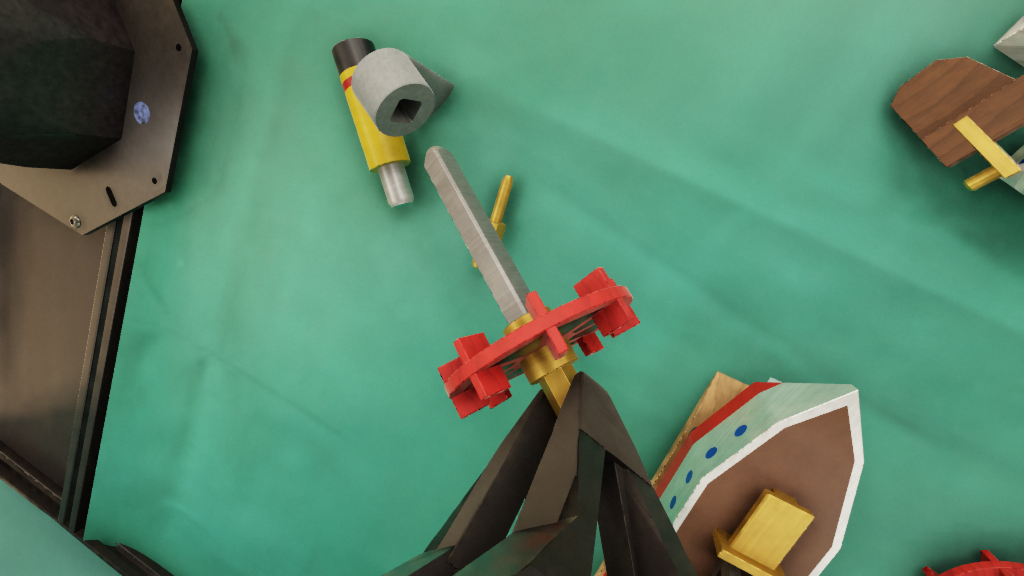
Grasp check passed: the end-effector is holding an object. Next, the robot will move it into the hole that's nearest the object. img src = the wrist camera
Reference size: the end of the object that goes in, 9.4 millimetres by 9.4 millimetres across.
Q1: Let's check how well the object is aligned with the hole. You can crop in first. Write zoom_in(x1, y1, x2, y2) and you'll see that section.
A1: zoom_in(360, 60, 530, 230)
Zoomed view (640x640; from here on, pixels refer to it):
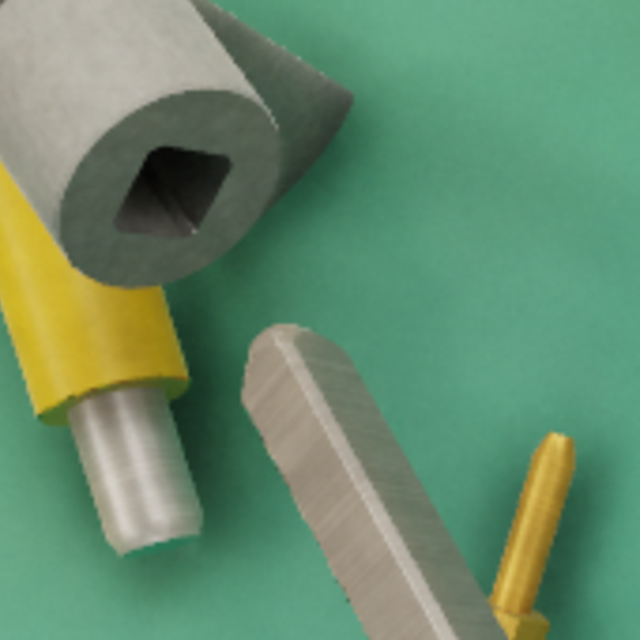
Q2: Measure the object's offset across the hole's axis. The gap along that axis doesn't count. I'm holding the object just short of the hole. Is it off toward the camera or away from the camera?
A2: It's off toward the camera.
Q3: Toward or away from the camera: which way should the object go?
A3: Away from the camera
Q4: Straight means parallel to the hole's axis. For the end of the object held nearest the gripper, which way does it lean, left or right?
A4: left
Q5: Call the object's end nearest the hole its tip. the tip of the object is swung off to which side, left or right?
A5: right
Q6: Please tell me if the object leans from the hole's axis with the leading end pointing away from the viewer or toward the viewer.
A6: Away
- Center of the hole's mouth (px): [173, 194]
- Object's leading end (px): [276, 344]
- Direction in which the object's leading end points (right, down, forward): [-0.46, -0.84, 0.29]
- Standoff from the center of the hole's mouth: 23.2 mm
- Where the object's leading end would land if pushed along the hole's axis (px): [165, 185]
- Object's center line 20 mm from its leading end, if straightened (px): [377, 489]
